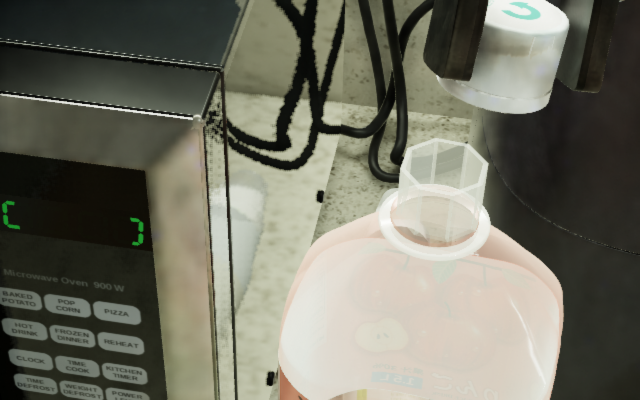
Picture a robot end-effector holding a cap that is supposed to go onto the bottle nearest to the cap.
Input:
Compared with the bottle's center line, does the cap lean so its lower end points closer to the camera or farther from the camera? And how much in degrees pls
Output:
closer, 12°
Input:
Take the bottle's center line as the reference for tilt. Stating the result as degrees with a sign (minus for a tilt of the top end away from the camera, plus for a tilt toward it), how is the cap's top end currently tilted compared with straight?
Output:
-12°
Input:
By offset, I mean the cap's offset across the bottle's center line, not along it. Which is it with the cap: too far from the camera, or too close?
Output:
Too far from the camera, 4.4 mm.
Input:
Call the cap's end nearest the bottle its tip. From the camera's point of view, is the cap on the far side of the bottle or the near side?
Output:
The far side
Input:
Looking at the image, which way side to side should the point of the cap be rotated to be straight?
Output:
Right
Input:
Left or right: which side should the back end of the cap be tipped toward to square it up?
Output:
Left
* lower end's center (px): (492, 87)
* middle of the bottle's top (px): (444, 166)
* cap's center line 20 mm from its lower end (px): (511, 19)
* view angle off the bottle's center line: 50°
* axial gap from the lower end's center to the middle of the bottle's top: 26.1 mm
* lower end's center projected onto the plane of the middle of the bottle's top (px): (481, 160)
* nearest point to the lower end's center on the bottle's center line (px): (453, 92)
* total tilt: 14°
